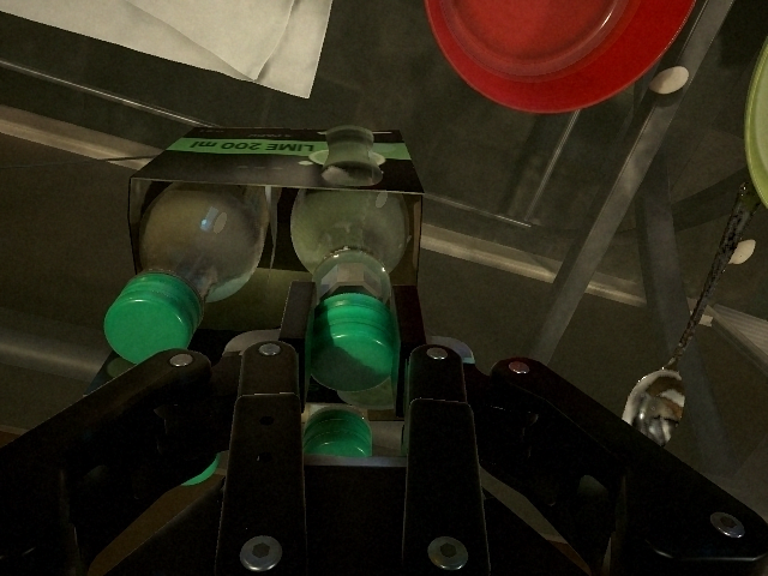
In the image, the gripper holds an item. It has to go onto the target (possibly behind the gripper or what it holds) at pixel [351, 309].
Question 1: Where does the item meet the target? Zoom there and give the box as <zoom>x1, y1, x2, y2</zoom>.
<zoom>290, 230, 430, 370</zoom>
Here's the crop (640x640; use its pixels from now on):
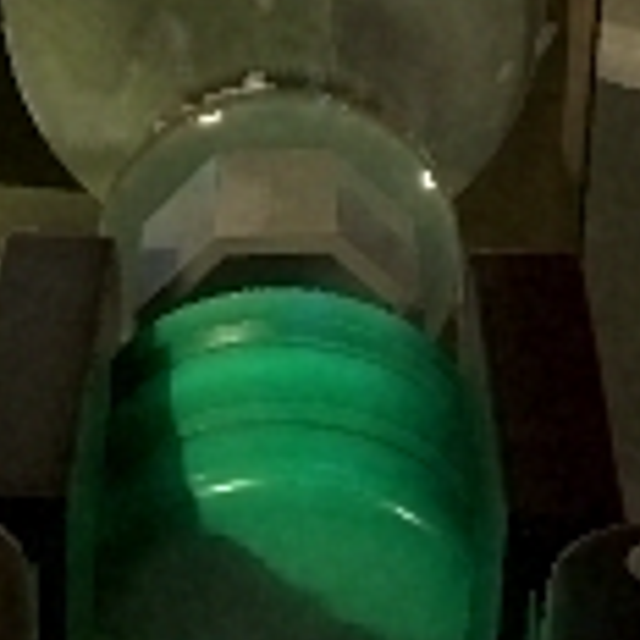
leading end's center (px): (281, 429)
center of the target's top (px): (280, 362)
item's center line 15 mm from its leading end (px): (280, 606)
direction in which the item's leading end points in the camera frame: [-0.04, -0.67, 0.74]
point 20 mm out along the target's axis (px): (280, 525)
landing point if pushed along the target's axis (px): (281, 388)
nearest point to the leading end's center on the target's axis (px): (280, 403)
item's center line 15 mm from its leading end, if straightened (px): (280, 556)
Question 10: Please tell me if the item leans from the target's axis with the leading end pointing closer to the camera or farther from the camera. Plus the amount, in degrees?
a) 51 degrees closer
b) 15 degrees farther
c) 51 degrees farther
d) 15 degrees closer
d
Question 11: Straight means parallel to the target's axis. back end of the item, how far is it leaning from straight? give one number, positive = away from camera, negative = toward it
+15°
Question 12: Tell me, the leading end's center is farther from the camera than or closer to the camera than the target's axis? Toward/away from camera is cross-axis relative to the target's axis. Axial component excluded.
farther
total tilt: 15 degrees
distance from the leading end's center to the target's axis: 0.19 cm
